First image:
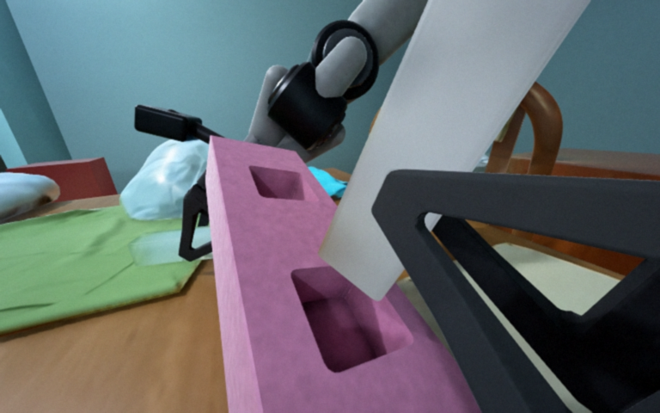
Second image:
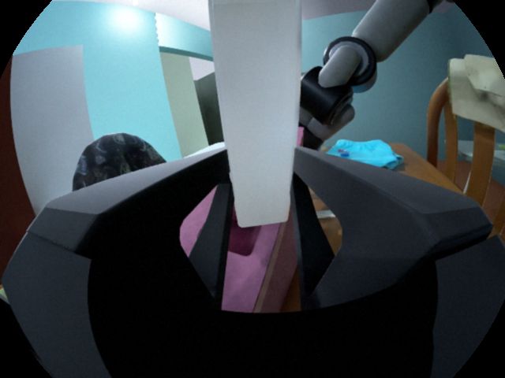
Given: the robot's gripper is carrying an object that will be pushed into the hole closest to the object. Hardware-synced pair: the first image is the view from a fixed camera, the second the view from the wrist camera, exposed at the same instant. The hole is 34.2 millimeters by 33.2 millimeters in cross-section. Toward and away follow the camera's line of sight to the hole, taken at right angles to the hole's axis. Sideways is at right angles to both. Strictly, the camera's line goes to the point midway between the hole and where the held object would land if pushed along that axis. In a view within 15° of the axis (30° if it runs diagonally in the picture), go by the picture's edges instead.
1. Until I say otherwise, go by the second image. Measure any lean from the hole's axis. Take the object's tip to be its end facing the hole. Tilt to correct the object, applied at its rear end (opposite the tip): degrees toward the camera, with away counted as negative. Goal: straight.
2°
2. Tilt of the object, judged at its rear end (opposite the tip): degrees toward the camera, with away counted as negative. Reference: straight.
-2°
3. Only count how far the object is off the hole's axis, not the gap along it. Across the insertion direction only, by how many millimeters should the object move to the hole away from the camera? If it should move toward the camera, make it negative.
-7 mm
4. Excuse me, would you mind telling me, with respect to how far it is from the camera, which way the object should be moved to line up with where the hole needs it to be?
Nearer the camera
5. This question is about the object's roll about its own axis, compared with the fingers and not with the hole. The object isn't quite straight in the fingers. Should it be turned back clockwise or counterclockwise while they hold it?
It should be turned back clockwise, 11 degrees.
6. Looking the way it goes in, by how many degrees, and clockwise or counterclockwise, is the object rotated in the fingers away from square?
It's rotated 11° counterclockwise away from square.
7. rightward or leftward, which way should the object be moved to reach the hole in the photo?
leftward
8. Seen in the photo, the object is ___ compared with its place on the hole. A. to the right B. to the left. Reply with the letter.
A
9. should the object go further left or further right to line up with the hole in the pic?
further left
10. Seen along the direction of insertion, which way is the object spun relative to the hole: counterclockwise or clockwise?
It's spun counterclockwise.
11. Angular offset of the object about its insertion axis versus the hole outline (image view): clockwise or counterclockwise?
counterclockwise
